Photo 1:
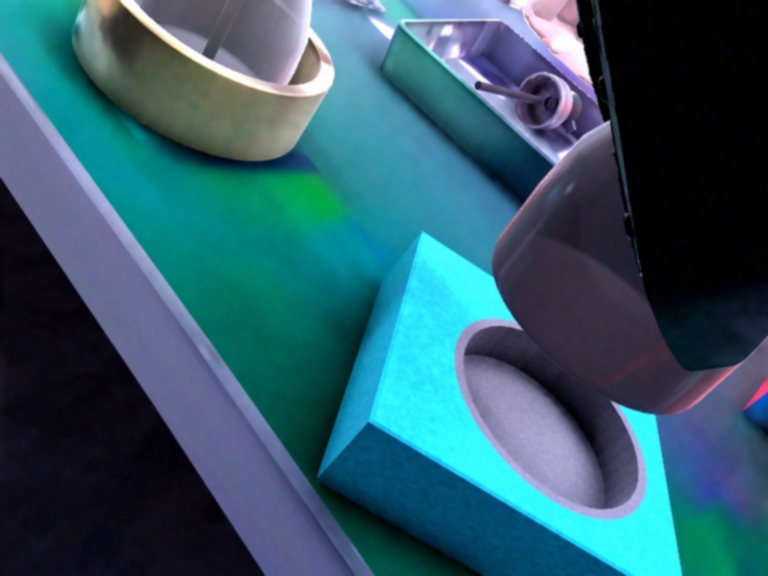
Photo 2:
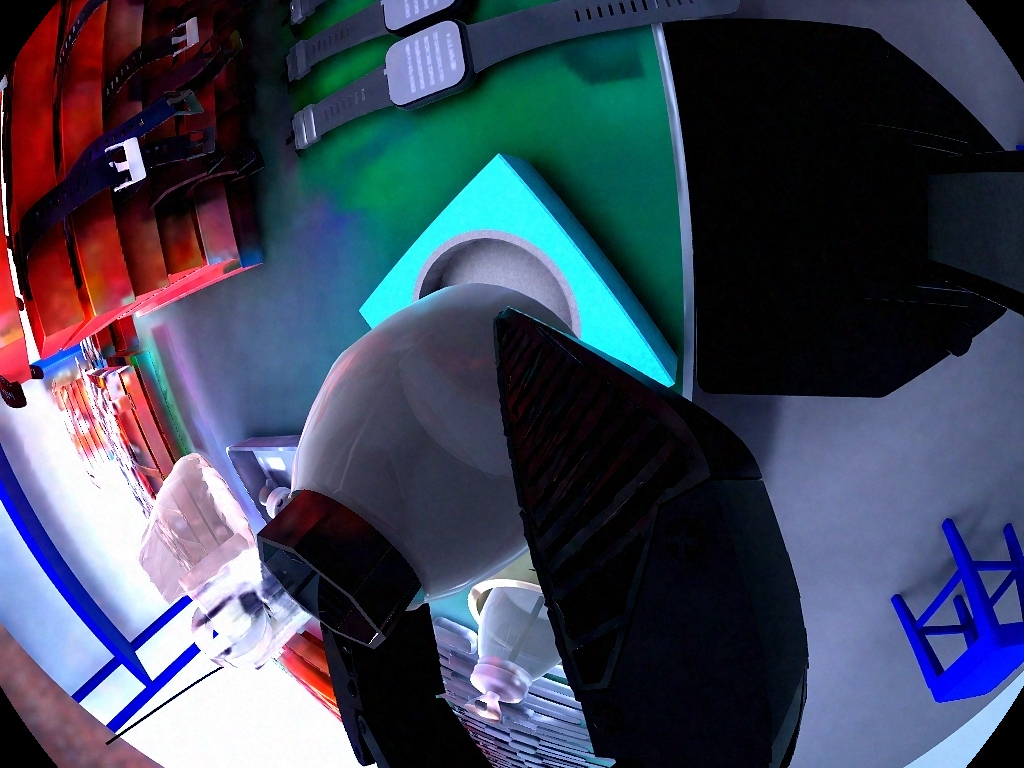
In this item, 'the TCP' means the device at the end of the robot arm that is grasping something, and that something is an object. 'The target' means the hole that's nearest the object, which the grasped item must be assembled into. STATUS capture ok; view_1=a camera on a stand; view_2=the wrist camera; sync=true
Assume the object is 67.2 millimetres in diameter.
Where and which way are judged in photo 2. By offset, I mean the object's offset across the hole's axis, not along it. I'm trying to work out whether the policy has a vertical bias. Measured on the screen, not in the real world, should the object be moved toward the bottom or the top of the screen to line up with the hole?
Top

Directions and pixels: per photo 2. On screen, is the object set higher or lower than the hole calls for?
lower

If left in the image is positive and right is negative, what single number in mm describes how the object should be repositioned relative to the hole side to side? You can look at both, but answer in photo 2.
+20.7 mm

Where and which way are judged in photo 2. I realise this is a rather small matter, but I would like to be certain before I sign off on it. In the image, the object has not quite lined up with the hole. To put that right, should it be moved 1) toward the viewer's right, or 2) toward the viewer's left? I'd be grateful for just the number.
2

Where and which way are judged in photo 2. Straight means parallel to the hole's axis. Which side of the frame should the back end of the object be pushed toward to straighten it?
Left

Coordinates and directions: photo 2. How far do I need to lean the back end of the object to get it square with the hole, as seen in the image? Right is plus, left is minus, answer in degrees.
-3°

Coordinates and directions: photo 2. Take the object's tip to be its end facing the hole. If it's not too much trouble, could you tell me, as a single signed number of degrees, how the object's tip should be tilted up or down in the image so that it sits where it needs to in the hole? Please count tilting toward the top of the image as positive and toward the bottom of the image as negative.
-3°
